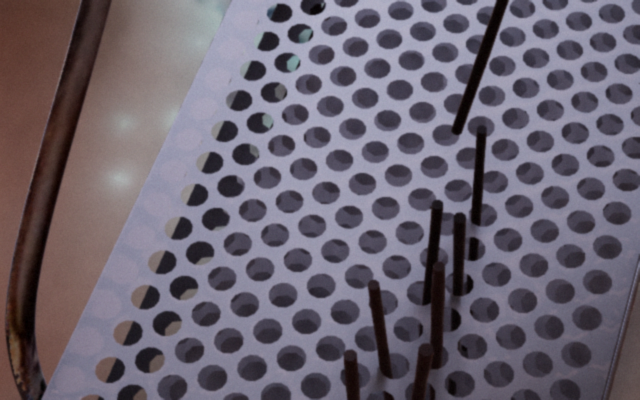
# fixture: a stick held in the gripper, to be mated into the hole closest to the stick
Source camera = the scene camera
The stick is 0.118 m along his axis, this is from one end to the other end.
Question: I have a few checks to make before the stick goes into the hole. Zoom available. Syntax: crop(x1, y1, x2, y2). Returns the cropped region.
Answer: crop(300, 50, 570, 320)
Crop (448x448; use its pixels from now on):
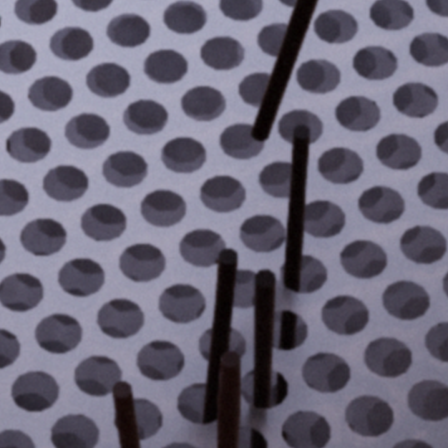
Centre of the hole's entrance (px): (242, 288)
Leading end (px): (259, 134)
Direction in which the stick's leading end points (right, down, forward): [-0.16, 0.60, 0.78]
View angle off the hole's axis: 33°
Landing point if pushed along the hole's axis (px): (251, 286)
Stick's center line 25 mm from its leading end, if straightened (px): (265, 35)
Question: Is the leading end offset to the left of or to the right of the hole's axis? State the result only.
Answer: Right
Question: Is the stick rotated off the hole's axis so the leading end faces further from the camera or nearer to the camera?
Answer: Nearer
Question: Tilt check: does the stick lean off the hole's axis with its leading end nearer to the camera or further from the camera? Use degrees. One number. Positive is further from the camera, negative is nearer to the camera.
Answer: -5
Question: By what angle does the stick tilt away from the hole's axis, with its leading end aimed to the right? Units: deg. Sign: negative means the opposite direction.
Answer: -11
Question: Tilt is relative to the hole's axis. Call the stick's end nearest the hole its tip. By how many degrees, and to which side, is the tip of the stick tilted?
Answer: 11° to the left
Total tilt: 12°
